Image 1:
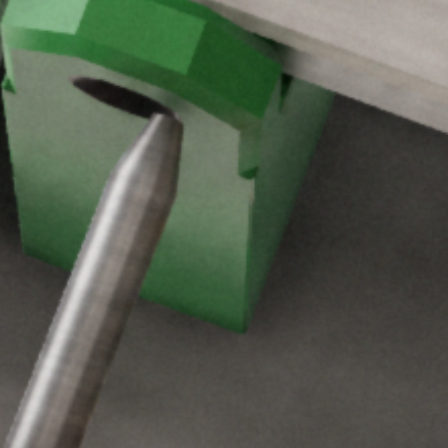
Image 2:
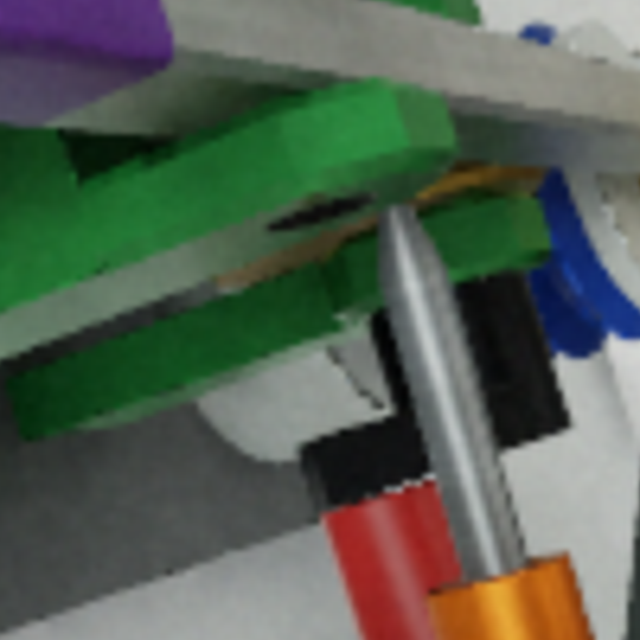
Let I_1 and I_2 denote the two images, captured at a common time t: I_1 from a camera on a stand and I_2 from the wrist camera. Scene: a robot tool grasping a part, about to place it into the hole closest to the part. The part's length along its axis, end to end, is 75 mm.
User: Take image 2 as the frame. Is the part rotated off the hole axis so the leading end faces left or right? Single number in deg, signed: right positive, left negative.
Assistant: 1.1

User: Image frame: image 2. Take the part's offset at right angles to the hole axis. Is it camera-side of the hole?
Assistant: No.

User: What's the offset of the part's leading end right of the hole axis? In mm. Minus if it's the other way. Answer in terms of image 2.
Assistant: 6.1
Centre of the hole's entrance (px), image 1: [125, 99]
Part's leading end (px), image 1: [168, 119]
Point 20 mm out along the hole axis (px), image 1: [42, 312]
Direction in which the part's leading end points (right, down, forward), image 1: [0.36, -0.91, 0.20]
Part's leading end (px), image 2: [394, 209]
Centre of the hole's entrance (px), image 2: [322, 212]
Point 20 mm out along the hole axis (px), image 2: [390, 434]
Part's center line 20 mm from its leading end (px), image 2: [456, 429]
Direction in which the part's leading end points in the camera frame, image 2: [-0.27, -0.96, -0.01]
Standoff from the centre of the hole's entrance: 1.2 mm
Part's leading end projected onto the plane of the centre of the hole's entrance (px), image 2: [390, 195]
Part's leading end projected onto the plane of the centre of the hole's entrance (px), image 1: [173, 106]

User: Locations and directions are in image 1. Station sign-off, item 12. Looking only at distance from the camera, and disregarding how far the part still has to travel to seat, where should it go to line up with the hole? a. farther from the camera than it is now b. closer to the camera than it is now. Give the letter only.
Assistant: a

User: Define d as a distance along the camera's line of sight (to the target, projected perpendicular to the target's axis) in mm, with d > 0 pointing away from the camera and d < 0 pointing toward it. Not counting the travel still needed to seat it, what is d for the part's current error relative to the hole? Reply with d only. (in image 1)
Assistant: -4.9
